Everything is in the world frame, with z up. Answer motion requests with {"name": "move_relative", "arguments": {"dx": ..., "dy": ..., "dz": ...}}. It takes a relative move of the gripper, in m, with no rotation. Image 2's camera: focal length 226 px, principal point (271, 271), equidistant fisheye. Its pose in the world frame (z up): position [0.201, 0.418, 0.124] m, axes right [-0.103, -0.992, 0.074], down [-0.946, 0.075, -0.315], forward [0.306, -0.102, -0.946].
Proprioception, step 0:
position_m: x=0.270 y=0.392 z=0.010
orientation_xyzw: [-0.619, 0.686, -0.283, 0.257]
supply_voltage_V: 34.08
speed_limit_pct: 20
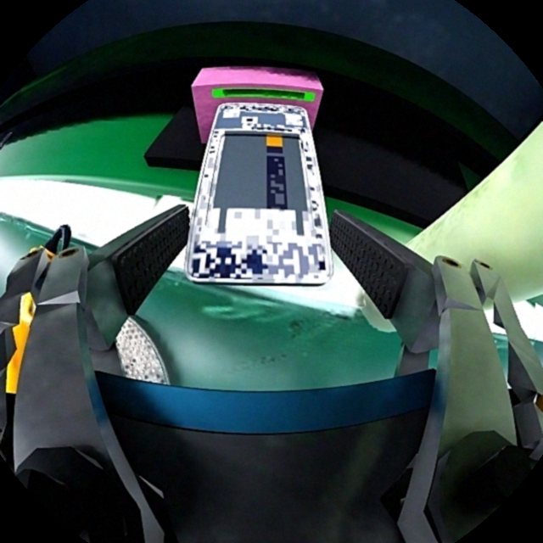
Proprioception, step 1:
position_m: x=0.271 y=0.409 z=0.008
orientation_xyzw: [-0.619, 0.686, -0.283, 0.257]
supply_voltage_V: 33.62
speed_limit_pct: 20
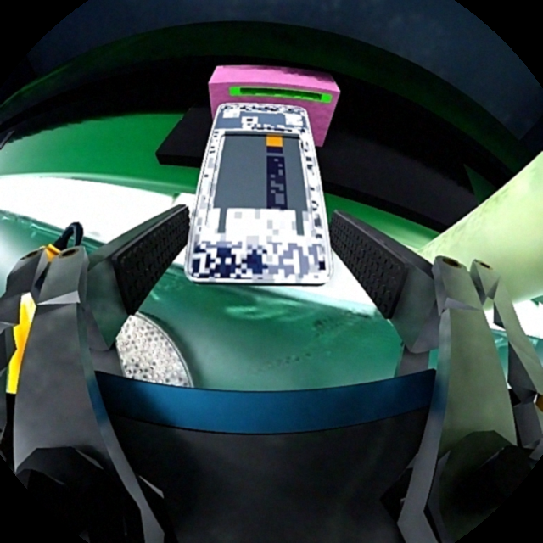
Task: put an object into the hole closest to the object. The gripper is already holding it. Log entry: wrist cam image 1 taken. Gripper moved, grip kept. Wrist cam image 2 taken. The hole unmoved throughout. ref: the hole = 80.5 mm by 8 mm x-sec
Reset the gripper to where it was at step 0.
{"name": "move_relative", "arguments": {"dx": -0.001, "dy": -0.017, "dz": 0.002}}

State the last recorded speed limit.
20%
